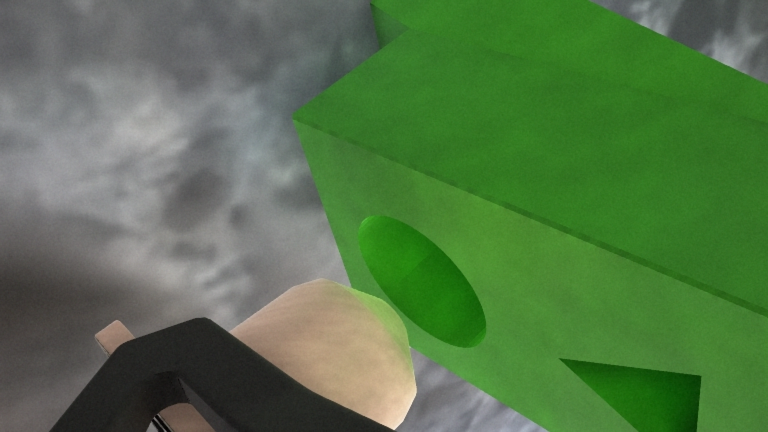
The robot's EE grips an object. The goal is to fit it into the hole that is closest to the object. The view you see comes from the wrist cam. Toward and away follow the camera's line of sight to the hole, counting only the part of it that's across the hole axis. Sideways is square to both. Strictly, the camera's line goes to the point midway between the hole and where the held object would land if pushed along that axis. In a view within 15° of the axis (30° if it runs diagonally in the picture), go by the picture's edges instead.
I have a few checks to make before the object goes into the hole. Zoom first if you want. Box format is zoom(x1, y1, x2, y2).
zoom(240, 112, 560, 432)
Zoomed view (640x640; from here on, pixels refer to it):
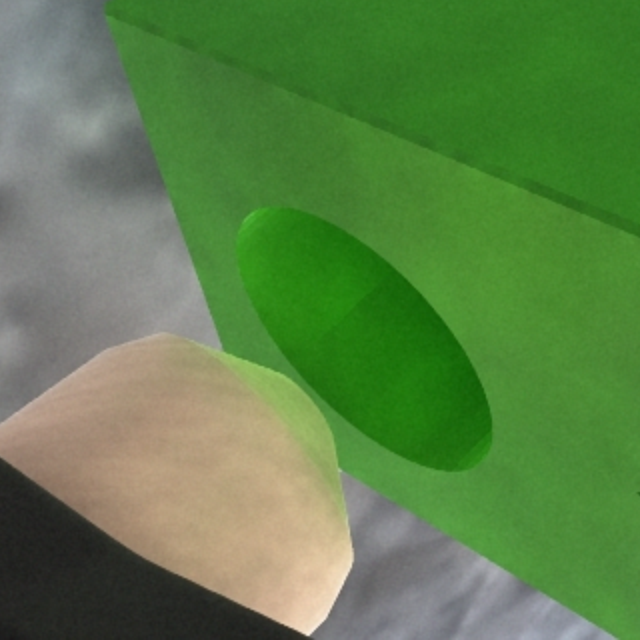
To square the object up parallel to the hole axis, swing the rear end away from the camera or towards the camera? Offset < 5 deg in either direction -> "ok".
ok
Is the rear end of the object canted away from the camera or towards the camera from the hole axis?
Away
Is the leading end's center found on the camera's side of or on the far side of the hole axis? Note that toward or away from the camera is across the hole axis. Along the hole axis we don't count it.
Camera's side
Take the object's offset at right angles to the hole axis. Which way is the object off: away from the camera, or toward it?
toward
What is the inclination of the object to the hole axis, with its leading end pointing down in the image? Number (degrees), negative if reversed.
4
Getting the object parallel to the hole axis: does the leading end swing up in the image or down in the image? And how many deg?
4 deg up
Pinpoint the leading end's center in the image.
[298, 411]
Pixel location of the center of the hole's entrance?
[358, 342]
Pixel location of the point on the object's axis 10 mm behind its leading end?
[217, 480]
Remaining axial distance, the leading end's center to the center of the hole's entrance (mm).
11 mm
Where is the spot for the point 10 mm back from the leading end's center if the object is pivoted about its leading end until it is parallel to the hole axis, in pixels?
[223, 484]
